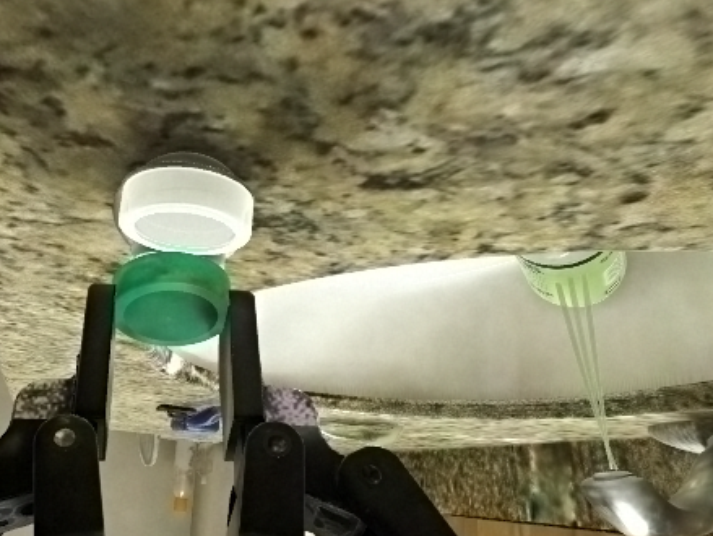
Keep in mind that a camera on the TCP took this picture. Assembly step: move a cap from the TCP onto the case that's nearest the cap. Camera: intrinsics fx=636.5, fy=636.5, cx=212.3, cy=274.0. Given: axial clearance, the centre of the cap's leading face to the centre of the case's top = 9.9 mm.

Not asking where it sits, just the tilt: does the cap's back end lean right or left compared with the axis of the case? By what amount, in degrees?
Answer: right, 4°

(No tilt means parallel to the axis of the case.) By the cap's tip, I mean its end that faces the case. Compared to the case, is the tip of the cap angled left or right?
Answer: Left.

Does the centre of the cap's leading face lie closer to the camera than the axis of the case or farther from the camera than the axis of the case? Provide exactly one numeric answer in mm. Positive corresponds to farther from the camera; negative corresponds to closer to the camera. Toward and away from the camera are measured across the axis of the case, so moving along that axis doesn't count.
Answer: -12.4

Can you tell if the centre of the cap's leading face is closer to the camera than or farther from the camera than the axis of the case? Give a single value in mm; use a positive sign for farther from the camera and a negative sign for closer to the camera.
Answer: -12.4

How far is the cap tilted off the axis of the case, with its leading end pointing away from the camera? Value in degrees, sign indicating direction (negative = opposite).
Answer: 18
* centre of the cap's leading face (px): [171, 287]
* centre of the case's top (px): [176, 267]
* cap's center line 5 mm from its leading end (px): [171, 303]
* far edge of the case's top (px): [175, 281]
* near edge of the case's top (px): [178, 250]
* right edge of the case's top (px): [224, 272]
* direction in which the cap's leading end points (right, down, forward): [-0.02, -0.81, 0.59]
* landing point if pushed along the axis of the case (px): [175, 251]
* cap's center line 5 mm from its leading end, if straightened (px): [169, 306]
